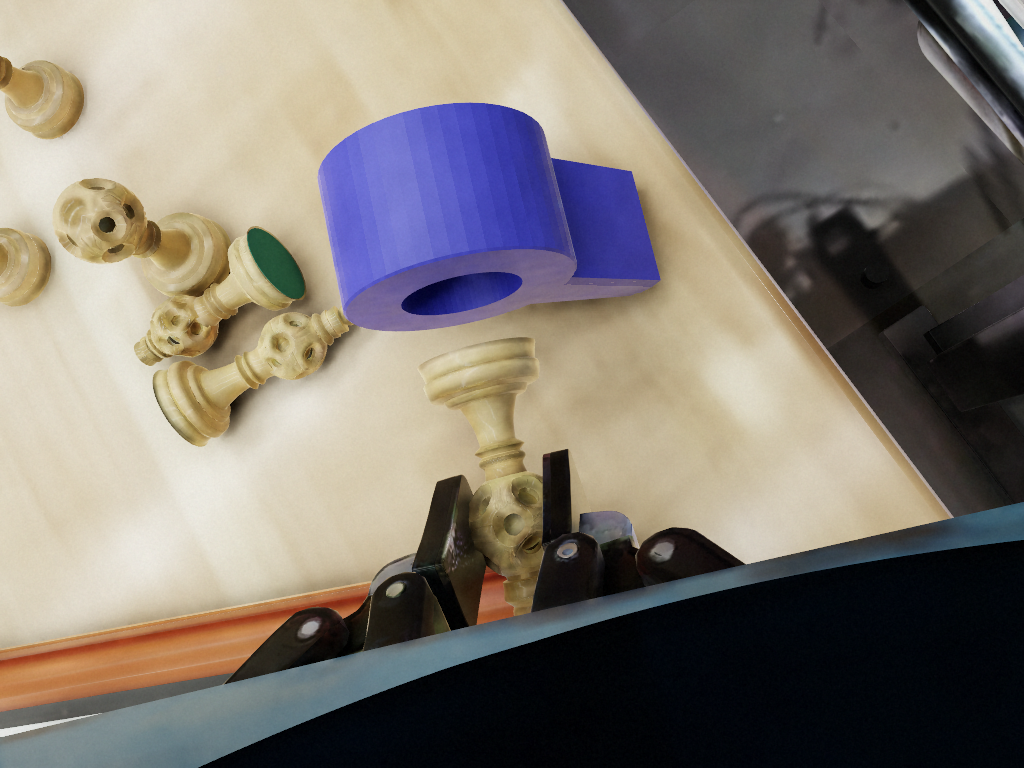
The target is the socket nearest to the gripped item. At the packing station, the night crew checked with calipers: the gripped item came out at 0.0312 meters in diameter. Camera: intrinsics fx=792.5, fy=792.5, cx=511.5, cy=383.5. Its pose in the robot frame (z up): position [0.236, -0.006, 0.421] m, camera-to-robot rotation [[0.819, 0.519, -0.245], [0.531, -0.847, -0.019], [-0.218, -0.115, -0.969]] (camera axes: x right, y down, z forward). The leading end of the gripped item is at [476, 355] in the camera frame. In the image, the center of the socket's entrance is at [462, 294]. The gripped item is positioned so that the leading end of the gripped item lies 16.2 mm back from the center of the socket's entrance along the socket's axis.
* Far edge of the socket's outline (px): [465, 310]

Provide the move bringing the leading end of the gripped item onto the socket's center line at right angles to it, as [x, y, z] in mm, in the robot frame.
[0.1, 0.1, 1.7]
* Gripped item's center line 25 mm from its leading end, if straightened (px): [497, 450]

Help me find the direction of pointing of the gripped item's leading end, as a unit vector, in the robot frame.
[-0.73, 0.68, 0.04]
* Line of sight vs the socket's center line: 73.6 deg

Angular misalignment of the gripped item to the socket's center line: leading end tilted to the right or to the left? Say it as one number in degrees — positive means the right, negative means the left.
-1.3

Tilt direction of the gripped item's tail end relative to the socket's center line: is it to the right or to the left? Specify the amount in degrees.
1.3 deg right
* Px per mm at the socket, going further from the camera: 1.1

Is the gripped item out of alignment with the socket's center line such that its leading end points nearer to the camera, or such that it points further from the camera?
Nearer

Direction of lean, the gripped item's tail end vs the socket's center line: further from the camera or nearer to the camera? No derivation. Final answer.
Further
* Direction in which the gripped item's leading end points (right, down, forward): [-0.24, -0.96, 0.13]

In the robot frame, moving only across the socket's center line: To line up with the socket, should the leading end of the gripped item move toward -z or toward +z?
+z

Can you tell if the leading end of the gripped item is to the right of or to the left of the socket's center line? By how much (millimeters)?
0.2 mm right
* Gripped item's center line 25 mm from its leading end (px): [499, 449]
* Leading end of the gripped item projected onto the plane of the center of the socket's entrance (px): [463, 296]
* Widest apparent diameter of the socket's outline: 123 px
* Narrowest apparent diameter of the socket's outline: 35 px
